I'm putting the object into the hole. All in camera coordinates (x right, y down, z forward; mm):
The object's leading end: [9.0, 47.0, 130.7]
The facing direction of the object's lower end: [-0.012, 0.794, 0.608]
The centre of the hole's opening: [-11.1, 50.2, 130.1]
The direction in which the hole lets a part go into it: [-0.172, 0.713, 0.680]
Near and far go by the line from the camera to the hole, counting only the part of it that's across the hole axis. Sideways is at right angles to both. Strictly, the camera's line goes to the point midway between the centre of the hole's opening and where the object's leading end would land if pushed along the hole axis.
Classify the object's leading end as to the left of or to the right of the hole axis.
right
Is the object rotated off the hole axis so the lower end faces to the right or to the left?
right
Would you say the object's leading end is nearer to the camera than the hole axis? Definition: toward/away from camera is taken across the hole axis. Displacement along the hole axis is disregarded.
no
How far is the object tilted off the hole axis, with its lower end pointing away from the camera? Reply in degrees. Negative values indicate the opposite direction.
-3
